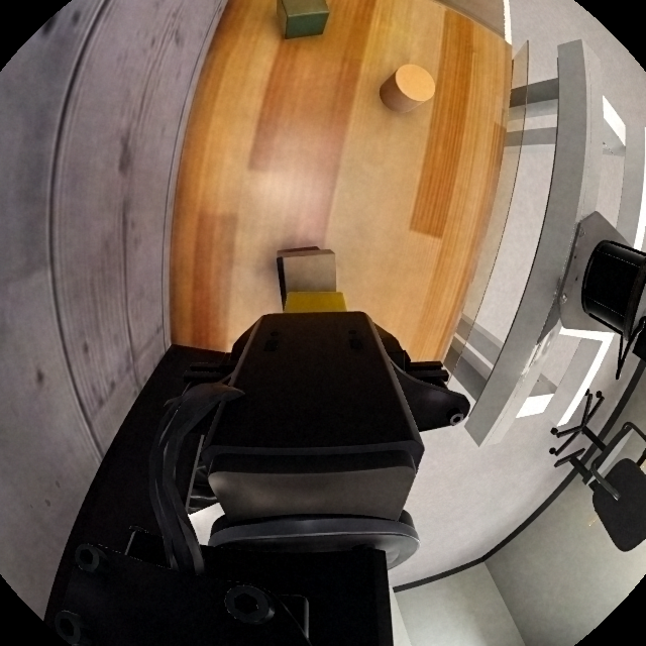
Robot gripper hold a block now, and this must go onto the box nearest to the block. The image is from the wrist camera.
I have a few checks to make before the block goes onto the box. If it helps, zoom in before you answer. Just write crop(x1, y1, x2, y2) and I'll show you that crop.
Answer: crop(220, 200, 390, 370)
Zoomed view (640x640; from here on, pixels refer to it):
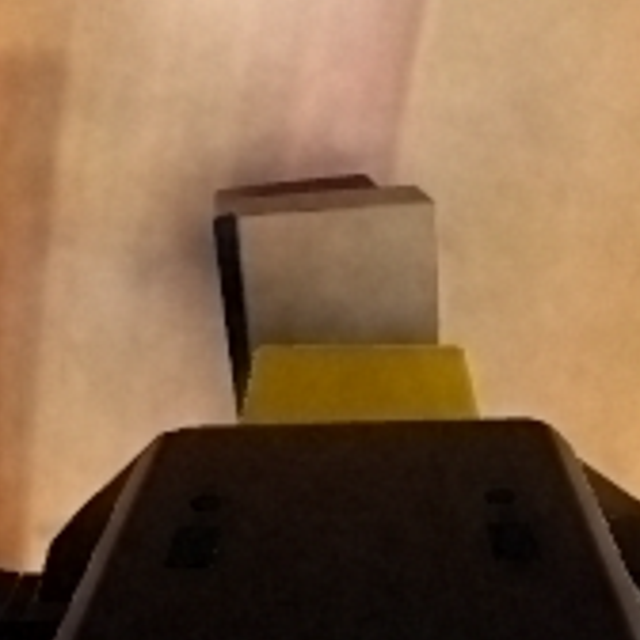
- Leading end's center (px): (360, 441)
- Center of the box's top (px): (348, 403)
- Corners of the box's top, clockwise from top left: (234, 215), (436, 199), (447, 564), (272, 584)
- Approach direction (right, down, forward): [-0.15, -0.40, 0.90]
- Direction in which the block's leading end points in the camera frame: [-0.03, -0.50, 0.87]
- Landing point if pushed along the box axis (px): (347, 403)
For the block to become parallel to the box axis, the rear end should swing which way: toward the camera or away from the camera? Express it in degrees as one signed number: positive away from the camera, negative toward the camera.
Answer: -3.6
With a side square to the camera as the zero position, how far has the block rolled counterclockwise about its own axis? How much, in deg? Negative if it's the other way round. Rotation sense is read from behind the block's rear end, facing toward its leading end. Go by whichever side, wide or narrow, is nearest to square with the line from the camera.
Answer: -0.3
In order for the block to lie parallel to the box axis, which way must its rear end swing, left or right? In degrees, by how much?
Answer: Right, 8.5°
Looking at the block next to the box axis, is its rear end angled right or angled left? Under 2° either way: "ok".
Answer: Left
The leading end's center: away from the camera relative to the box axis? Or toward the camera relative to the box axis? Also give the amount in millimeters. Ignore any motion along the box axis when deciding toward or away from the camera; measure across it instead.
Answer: 0 mm
